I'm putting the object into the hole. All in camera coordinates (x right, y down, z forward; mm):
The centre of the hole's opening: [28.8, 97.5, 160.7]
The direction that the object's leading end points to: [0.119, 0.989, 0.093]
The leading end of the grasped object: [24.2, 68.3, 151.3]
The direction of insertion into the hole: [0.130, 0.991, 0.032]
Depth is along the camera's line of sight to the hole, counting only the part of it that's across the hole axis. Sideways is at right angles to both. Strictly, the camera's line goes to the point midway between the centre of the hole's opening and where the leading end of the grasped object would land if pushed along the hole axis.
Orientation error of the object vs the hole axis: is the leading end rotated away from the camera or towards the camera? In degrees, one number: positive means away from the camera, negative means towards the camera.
3

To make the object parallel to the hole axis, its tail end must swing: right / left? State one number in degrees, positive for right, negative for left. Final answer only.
-1

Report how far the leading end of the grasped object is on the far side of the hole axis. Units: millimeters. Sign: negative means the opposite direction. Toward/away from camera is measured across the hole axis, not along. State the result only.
-9

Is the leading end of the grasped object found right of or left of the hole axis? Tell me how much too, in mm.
0 mm
